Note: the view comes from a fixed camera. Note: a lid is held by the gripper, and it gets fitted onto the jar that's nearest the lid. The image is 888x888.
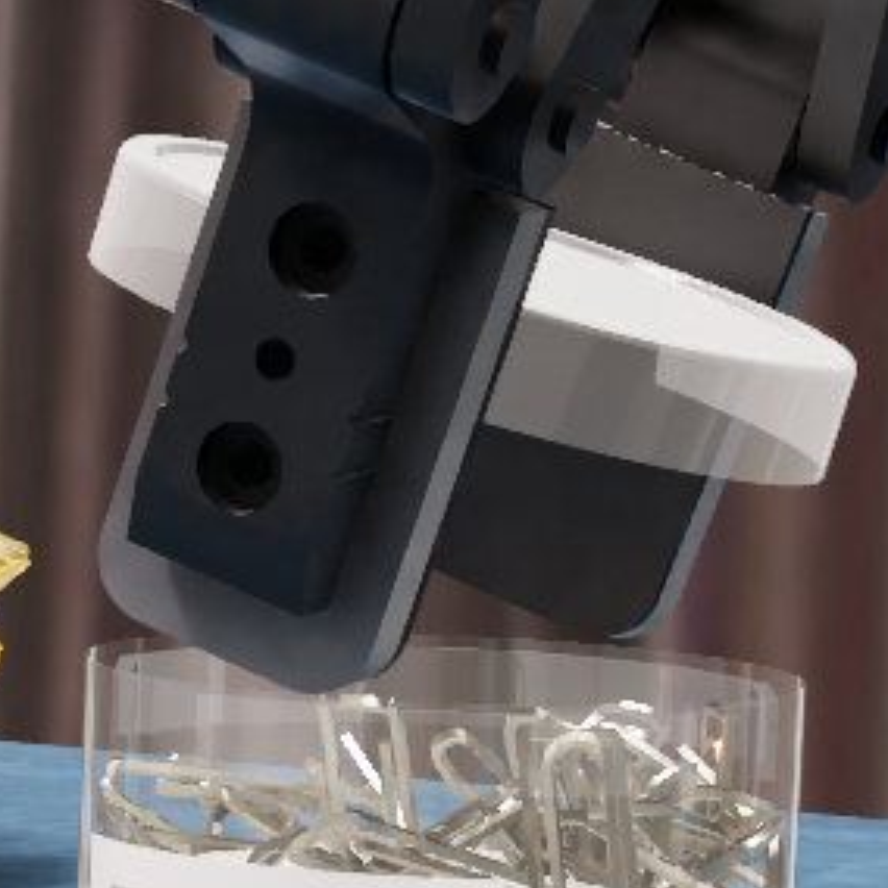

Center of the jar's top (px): (445, 678)
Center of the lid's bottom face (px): (457, 362)
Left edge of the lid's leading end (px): (89, 252)
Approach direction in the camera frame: [-0.04, 0.99, 0.11]
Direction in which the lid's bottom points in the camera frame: [-0.29, 0.94, 0.18]
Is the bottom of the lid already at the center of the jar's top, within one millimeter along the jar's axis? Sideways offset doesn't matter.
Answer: No
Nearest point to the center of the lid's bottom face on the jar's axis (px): (459, 362)
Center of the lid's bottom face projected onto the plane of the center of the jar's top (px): (443, 678)
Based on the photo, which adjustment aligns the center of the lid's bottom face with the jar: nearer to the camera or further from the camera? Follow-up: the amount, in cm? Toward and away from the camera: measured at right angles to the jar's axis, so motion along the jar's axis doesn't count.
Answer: Unclear from this view: probably between 0.30 cm nearer and 0.80 cm further. I'd look again from closer, or from another side.
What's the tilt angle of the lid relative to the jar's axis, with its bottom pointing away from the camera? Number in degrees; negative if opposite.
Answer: 4
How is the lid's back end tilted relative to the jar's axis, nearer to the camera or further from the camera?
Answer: Nearer
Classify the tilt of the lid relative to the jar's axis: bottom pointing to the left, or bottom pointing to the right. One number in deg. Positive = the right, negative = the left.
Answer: -14
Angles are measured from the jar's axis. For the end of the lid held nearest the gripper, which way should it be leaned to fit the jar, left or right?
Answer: left
